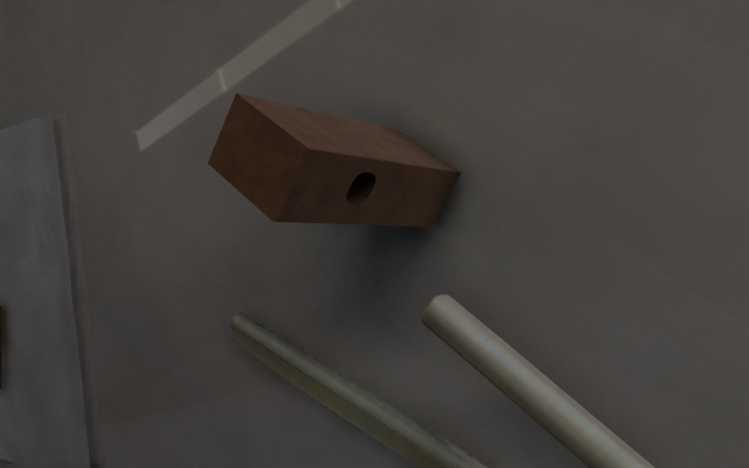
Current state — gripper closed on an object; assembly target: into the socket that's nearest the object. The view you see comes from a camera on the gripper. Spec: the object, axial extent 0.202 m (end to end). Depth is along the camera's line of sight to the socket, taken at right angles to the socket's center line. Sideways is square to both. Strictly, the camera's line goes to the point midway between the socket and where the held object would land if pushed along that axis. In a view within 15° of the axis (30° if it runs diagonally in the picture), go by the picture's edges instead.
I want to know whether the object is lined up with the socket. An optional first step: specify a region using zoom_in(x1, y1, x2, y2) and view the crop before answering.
zoom_in(230, 110, 550, 430)
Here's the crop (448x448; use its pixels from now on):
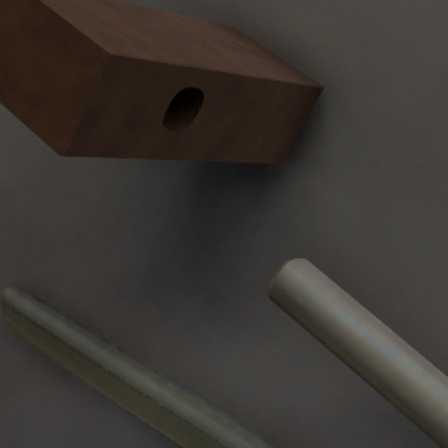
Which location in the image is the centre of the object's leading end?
(283, 275)
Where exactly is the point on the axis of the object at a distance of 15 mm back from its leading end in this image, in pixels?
(370, 346)
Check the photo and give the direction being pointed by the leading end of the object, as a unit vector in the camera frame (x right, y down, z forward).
[-0.66, -0.53, 0.53]
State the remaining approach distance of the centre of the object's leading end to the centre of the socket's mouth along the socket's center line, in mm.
29.1 mm
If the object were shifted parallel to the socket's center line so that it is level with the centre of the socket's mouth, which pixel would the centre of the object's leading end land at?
(142, 158)
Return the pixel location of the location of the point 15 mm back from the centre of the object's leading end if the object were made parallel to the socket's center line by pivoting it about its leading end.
(370, 347)
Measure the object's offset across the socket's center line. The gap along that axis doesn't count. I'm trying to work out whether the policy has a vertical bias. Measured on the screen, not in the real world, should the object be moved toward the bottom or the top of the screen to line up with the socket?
Top
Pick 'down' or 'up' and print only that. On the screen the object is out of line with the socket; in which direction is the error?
down
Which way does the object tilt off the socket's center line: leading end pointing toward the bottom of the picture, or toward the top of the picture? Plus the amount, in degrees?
0°
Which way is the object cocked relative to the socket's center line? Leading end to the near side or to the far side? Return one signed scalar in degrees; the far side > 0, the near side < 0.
1
